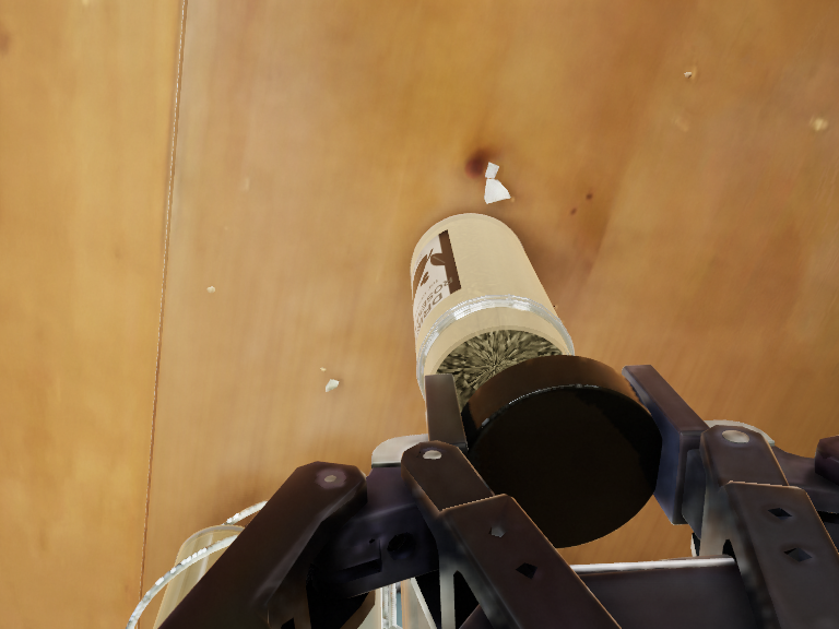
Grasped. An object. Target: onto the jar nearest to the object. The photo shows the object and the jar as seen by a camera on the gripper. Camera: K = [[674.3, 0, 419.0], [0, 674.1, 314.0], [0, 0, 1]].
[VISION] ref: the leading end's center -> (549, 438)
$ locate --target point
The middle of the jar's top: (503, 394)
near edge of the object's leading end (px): (525, 359)
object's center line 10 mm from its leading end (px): (560, 466)
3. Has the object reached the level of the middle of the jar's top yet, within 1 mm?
no
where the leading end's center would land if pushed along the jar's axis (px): (534, 395)
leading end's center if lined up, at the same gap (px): (514, 437)
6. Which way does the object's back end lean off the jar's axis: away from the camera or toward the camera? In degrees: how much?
away, 1.1 degrees
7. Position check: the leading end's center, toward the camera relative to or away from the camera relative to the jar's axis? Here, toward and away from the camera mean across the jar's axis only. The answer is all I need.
away
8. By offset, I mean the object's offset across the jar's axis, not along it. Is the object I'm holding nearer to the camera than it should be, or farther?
It's farther than it should be.
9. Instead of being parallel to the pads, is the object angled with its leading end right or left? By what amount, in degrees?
left, 1.6 degrees
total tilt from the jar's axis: 1.4 degrees
